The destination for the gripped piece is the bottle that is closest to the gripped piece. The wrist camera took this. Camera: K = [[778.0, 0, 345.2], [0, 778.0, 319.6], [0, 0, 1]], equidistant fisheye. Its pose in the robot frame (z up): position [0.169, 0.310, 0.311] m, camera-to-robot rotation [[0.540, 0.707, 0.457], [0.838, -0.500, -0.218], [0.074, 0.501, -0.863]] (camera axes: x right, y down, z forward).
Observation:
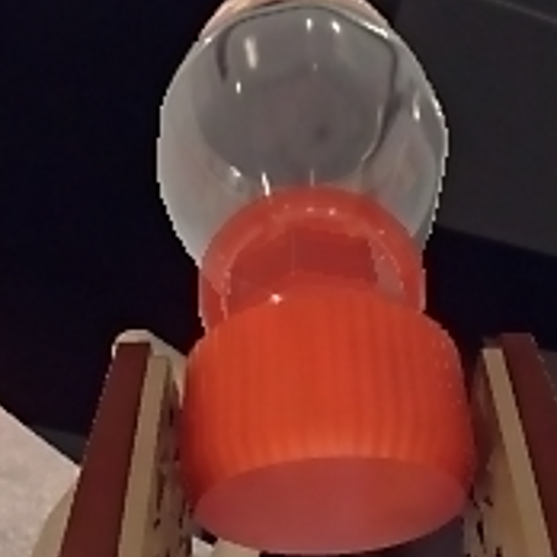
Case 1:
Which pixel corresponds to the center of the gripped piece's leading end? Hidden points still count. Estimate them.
(322, 377)

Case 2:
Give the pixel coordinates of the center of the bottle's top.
(317, 360)

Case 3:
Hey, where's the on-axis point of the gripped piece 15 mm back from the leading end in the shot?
(330, 504)

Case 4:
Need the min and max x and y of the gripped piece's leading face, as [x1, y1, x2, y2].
[184, 294, 459, 439]

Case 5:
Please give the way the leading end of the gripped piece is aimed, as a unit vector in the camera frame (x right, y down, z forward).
[-0.07, -0.81, 0.58]

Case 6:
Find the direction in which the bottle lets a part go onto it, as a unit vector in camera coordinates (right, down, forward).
[-0.07, -0.50, 0.86]

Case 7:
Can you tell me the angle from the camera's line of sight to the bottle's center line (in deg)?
33°

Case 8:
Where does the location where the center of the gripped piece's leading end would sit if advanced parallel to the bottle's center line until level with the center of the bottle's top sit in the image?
(319, 340)

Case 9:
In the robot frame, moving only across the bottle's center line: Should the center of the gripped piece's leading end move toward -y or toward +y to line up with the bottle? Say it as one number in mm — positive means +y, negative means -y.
-1.8

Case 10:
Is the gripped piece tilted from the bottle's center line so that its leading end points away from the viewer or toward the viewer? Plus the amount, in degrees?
Toward, 25°

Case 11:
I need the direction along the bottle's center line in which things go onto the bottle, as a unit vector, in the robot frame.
[0.00, 0.00, -1.00]

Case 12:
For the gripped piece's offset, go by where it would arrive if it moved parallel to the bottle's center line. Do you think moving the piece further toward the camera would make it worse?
Yes

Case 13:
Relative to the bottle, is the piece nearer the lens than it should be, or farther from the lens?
Nearer

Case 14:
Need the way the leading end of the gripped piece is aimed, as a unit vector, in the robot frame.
[-0.35, 0.23, -0.91]

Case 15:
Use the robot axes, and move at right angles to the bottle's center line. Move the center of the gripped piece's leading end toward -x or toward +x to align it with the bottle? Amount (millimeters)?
+x, 2.2 mm
